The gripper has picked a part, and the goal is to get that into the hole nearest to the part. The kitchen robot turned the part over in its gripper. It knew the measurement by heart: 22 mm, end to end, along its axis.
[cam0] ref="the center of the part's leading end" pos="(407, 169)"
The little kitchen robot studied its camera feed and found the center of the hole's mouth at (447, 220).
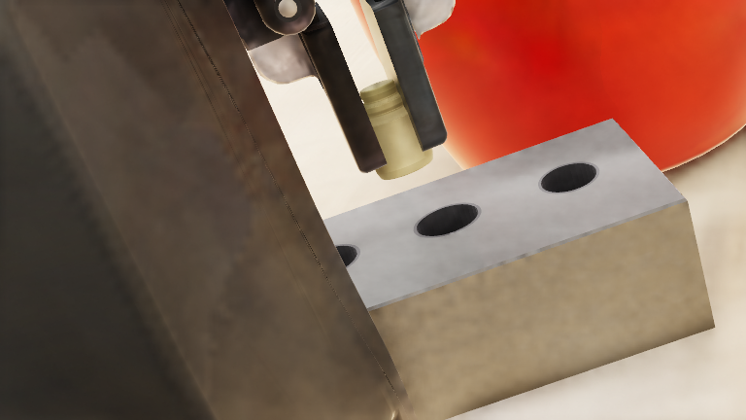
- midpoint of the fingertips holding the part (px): (397, 146)
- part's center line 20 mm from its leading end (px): (378, 92)
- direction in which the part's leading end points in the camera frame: [0.34, 0.89, 0.30]
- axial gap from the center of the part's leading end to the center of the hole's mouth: 12.5 mm
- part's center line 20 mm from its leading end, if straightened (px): (381, 95)
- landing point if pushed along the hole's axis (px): (422, 213)
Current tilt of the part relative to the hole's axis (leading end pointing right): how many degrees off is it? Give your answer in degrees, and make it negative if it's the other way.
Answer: +1.2
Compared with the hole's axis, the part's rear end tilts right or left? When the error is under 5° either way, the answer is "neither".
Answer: neither
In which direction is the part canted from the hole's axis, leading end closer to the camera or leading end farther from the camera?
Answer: closer
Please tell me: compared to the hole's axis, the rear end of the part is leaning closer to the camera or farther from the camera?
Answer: farther
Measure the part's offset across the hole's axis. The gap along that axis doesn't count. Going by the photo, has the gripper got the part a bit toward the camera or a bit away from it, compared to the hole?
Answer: A bit away from the camera, 7.5 mm.
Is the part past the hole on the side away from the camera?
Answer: Yes
